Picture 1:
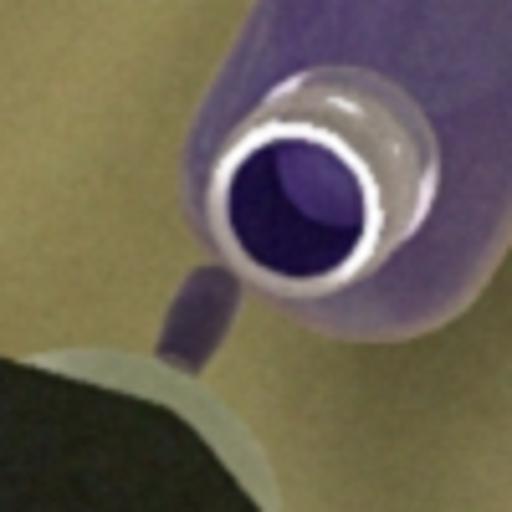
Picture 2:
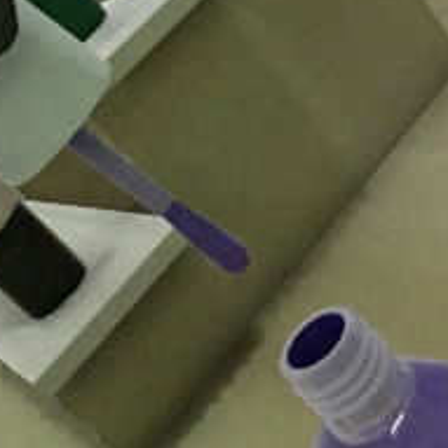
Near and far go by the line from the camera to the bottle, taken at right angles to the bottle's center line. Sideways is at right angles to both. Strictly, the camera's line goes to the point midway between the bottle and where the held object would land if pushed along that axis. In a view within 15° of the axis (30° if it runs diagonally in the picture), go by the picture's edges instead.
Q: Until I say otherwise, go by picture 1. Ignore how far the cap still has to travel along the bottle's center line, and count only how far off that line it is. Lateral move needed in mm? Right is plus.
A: 1.3 mm

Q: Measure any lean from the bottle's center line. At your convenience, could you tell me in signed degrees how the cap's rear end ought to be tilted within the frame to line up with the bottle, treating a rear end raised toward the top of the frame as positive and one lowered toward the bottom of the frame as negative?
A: +6°

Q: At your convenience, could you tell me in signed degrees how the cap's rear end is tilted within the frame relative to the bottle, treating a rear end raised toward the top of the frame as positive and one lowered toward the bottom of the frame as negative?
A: -6°

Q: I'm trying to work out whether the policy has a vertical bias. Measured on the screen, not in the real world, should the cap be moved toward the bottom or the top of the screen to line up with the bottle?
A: Top

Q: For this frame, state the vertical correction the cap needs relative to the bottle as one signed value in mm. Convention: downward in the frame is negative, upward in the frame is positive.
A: +1.2 mm

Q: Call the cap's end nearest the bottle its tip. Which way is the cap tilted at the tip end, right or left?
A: Left
